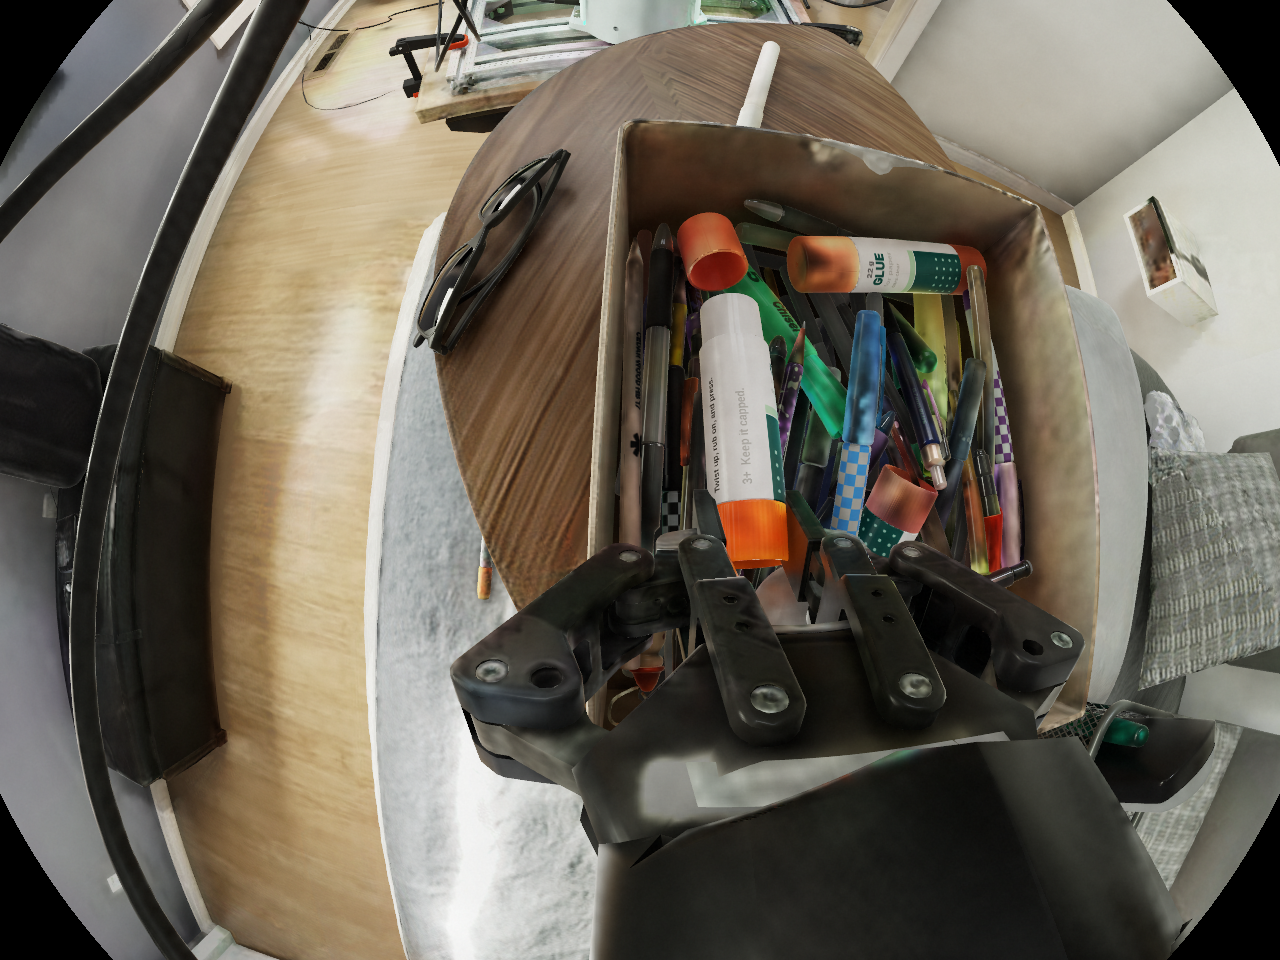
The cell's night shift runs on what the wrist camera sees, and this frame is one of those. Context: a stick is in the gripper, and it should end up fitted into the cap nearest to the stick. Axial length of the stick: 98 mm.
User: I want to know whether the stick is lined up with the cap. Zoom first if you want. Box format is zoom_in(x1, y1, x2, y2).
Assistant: zoom_in(560, 230, 900, 570)
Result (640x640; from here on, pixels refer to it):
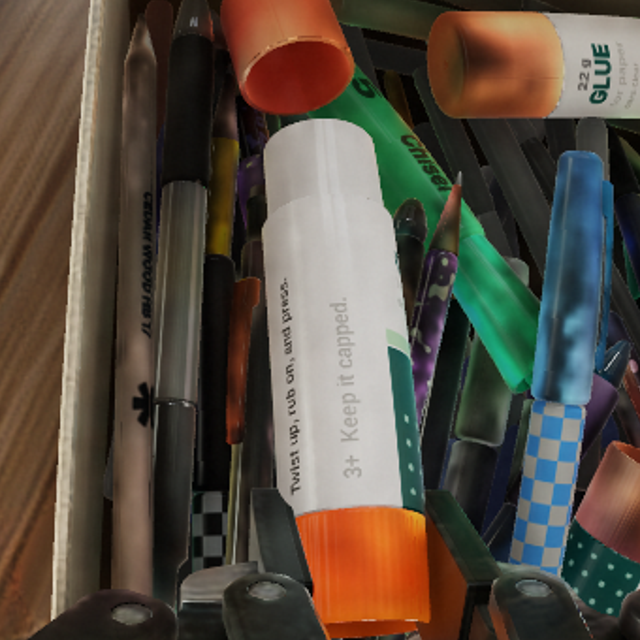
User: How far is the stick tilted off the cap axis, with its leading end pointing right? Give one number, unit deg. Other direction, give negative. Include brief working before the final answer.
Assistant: Leading end at [318, 152]
50 mm back along its center line: [341, 369]
If it were straight, that would be at [381, 362]
The difference has a component of 40.9 px left
At about 5.31 px/mm, that's 40.9 / 5.31 = 7.7 mm
Its rear end leans asin(7.7 / 50) = 9° that way, so its leading end points right
Final answer: 9
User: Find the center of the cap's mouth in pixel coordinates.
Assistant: [298, 78]
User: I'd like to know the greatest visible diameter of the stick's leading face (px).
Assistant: 111
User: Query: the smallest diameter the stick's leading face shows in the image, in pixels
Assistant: 64
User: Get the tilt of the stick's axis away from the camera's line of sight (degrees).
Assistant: 54
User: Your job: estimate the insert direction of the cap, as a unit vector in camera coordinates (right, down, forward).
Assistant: [-0.15, -0.93, 0.33]
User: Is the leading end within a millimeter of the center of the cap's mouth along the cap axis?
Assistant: no
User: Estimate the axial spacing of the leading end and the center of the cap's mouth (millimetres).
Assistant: 21.6
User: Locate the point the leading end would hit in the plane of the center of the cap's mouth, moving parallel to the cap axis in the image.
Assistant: [294, 79]
